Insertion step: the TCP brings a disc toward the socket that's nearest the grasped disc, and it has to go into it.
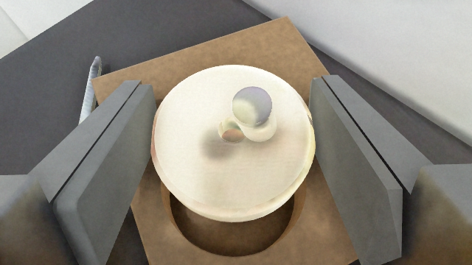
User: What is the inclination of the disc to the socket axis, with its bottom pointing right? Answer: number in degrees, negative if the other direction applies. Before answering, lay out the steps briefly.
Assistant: Bottom at [233, 147]
20 mm back along its center line: [231, 114]
If it were straight, that would be at [236, 113]
The difference has a component of 4.7 px left
At about 4.55 px/mm, that's 4.7 / 4.55 = 1.0 mm
Its top leans asin(1.0 / 20) = 3° that way, so its bottom points right
Answer: +3
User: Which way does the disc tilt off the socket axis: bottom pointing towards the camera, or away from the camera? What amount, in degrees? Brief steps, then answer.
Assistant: Bottom at [233, 147]
20 mm back along its center line: [231, 114]
If it were straight, that would be at [236, 113]
The difference has a component of 1.5 px towards the camera
At about 3.98 px/mm, that's 1.5 / 3.98 = 0.4 mm
Its top leans asin(0.4 / 20) = 1° that way, so its bottom points away from the camera
Answer: away, 1°
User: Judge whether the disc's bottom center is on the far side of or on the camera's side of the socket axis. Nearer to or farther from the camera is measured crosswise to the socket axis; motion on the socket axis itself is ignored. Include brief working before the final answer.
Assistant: Bottom at [233, 147], socket at [234, 178]
Gap along the axis ≈ 7.0 mm
Pushed straight in, it lands at [232, 156]
Its miss has a component of 21.4 px away from the camera
Scale that way ≈ 3.19 px/mm
Offset = 21.4 / 3.19 = 6.7 mm
Answer: far side
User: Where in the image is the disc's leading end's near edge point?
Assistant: [225, 222]
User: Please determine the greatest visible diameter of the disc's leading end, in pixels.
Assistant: 145 px
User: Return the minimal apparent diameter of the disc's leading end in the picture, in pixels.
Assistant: 135 px
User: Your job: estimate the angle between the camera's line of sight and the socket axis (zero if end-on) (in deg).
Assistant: 17°
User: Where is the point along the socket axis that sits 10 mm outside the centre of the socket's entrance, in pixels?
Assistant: [235, 167]
